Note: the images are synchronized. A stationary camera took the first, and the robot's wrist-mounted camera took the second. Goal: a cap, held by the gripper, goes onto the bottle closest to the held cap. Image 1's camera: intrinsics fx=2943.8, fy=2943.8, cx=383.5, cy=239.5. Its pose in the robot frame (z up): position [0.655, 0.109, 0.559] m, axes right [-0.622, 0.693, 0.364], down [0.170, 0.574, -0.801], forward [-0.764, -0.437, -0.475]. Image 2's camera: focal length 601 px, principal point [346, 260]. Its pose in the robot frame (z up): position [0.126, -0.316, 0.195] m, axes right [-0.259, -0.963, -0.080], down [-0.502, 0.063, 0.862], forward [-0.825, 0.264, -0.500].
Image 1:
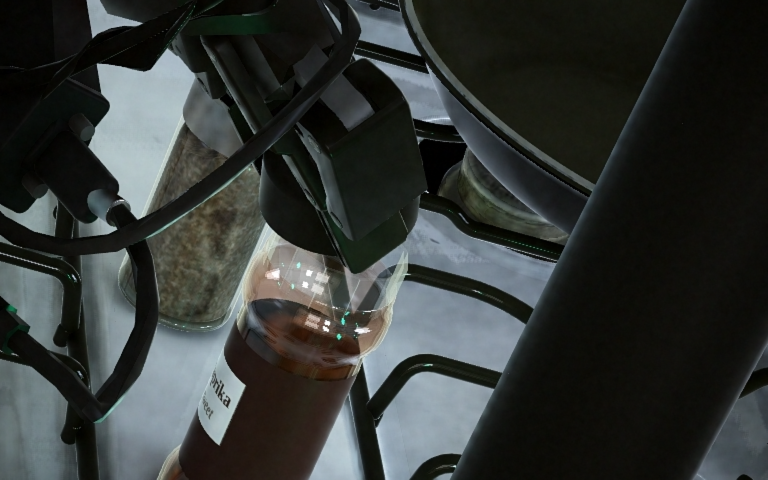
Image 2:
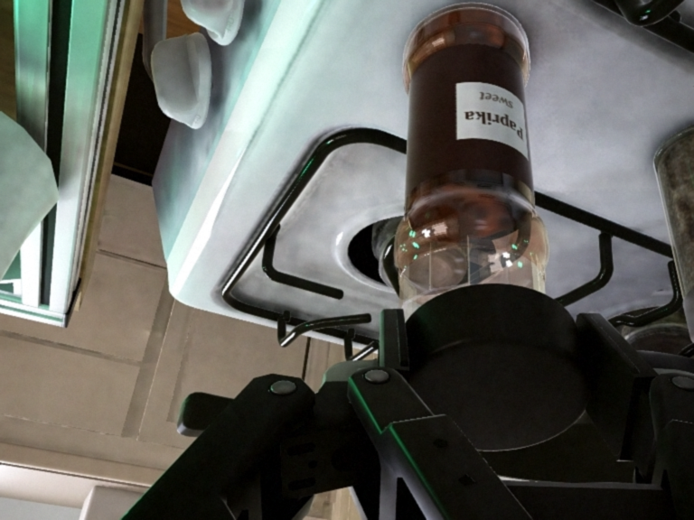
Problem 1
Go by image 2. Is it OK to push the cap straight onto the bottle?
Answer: No. Swing the cap's tail end 4° left and 18° farther from the camera, pivoting on its leading end. Shift the cap 4 mm left and 5 mm farther from the camera. Then guide it straight on.
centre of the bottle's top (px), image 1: [344, 239]
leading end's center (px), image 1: [338, 204]
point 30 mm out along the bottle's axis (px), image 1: [379, 161]
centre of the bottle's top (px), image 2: [470, 317]
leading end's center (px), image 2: [486, 346]
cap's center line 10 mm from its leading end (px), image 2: [489, 374]
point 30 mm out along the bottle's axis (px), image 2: [473, 416]
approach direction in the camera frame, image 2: [0.08, -0.86, 0.50]
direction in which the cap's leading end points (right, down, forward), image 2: [0.08, -0.66, 0.75]
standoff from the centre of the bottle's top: 11 mm
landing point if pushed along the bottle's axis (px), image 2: [484, 310]
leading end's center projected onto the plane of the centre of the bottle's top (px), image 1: [325, 233]
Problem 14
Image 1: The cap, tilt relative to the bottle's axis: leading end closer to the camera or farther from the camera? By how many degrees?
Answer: 13° farther
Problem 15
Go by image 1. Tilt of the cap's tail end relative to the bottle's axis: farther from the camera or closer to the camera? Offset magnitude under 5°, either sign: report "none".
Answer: closer
